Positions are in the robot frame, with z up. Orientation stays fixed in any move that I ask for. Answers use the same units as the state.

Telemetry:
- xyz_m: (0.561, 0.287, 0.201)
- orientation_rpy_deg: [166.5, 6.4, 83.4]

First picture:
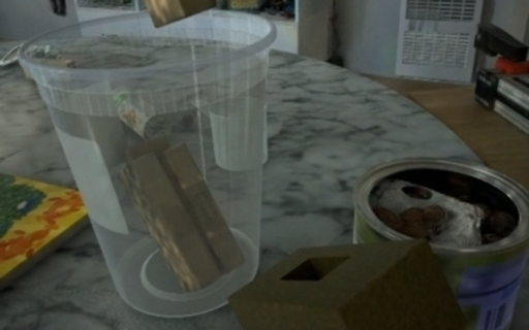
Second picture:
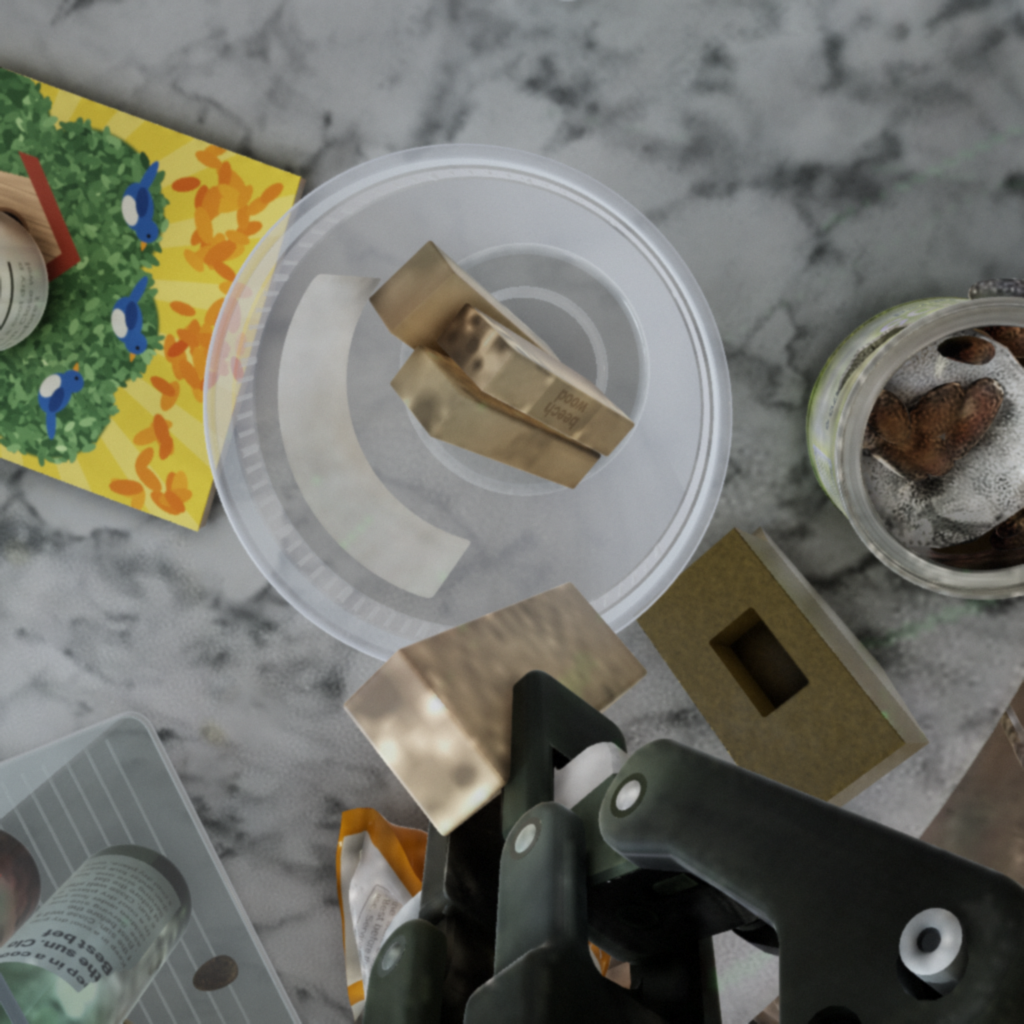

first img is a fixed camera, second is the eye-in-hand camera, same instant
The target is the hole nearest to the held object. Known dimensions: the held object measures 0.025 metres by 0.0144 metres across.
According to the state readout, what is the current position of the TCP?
(0.561, 0.287, 0.201)
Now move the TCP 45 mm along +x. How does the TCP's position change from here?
(0.045, 0.000, 0.000)
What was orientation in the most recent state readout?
[166.5, 6.4, 83.4]
